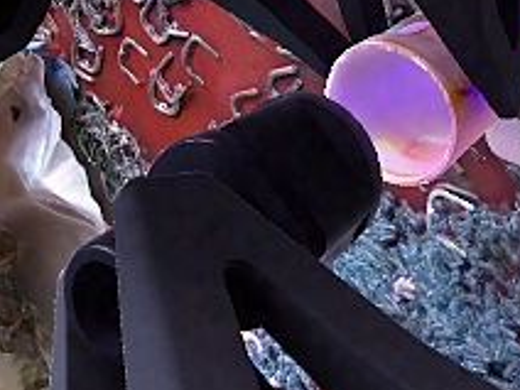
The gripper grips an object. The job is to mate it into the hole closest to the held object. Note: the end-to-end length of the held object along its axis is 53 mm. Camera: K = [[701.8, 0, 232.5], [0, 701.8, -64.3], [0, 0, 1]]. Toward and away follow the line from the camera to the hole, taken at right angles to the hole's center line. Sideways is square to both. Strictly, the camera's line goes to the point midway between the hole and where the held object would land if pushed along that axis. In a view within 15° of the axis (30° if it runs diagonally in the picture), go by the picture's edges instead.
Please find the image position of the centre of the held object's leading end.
(311, 166)
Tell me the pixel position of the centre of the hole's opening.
(386, 114)
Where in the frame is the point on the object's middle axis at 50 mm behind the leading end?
(120, 296)
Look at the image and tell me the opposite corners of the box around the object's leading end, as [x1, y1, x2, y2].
[247, 90, 384, 244]
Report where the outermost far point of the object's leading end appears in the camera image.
(261, 202)
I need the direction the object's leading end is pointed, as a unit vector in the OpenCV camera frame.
[0.55, -0.03, 0.84]
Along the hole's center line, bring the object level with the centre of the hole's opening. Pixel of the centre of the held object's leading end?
(388, 112)
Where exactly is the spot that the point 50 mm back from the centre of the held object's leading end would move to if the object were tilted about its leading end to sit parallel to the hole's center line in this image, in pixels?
(88, 325)
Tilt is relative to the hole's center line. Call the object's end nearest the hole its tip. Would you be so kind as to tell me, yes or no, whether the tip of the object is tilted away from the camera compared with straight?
Yes
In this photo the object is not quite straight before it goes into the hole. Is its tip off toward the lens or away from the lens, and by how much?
Away from the lens, 10°
